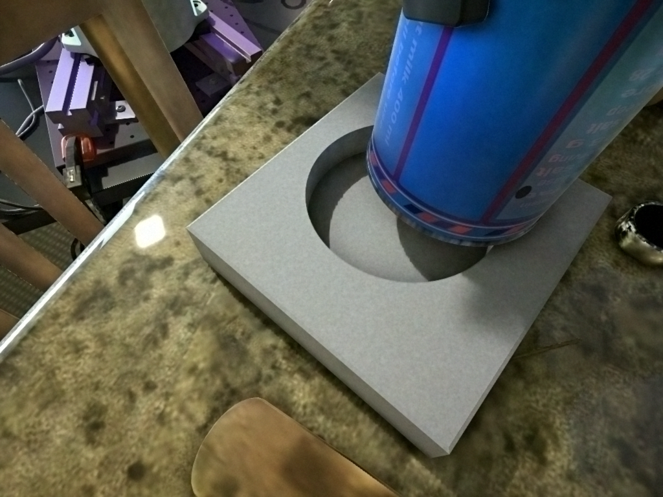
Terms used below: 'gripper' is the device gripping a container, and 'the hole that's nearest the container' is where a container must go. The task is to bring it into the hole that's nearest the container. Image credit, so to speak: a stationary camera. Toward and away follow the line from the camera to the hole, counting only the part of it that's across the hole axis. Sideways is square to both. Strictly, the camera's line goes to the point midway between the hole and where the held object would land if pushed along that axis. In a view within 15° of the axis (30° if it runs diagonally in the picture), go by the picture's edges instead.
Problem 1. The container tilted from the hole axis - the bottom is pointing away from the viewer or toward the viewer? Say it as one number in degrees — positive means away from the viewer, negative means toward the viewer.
-2.7
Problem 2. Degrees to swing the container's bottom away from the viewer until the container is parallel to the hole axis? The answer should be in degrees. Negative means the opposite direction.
2.7
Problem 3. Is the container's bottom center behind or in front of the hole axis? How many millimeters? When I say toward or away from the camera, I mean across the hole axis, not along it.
17.2 mm behind
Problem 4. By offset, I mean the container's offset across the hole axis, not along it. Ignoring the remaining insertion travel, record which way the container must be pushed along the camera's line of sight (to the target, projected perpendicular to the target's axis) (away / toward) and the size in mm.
Toward, 17.2 mm
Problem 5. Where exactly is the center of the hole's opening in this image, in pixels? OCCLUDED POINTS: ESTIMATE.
[403, 193]
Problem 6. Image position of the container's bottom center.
[456, 168]
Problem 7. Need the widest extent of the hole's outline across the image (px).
201
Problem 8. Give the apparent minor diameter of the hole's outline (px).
157
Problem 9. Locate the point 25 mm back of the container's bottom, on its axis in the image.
[481, 121]
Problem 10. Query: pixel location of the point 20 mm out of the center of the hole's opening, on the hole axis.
[412, 158]
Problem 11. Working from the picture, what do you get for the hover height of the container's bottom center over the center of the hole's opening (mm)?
3.5
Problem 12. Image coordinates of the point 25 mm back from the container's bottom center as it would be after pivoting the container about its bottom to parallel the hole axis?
[475, 121]
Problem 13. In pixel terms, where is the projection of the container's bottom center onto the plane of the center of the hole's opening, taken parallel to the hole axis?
[453, 174]
